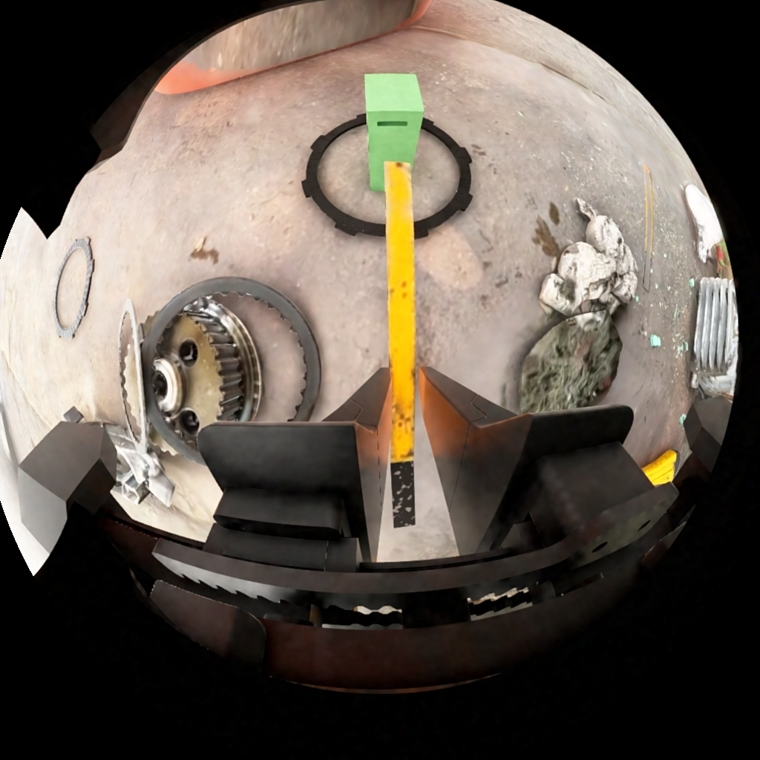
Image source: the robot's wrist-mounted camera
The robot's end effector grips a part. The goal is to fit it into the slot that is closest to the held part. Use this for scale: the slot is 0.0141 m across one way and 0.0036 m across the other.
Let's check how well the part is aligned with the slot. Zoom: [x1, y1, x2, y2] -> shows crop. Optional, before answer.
[330, 110, 470, 250]
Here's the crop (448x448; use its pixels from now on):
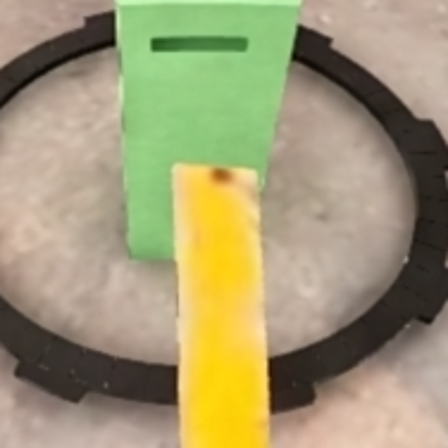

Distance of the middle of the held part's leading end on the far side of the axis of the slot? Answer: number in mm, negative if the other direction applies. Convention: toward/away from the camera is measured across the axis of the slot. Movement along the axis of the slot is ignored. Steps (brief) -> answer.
Leading end at [215, 167], slot at [199, 44]
Gap along the axis ≈ 24.2 mm
Pushed straight in, it lands at [201, 54]
Its miss has a component of 10.3 px further from the camera
Scale that way ≈ 4.23 px/mm
Offset = 10.3 / 4.23 = 2.4 mm
Answer: +2.4

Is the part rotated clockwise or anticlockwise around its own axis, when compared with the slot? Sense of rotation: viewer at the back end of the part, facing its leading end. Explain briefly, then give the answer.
Across its leading end, its midline runs from [173, 164] to [255, 171]
Matched to the slot, that would run from [172, 167] to [256, 168]
So it's rolled about 8° clockwise
Answer: clockwise

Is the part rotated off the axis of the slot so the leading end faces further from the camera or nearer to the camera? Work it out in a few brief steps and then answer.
Leading end at [215, 167]
30 mm back along its center line: [224, 355]
If it were straight, that would be at [232, 347]
The difference has a component of 8.2 px further from the camera
At about 3.2 px/mm, that's 8.2 / 3.2 = 2.6 mm
Its back end leans asin(2.6 / 30) = 5° that way, so its leading end points nearer to the camera
Answer: nearer

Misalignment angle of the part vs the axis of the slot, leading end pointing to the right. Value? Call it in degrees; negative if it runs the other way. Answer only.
+2

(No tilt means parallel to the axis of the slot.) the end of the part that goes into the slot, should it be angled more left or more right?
left

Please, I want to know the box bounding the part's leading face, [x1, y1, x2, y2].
[172, 162, 256, 173]

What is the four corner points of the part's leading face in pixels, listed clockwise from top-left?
[174, 162], [256, 169], [254, 173], [172, 166]

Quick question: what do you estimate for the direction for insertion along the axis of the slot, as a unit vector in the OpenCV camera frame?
[-0.06, -0.99, -0.13]
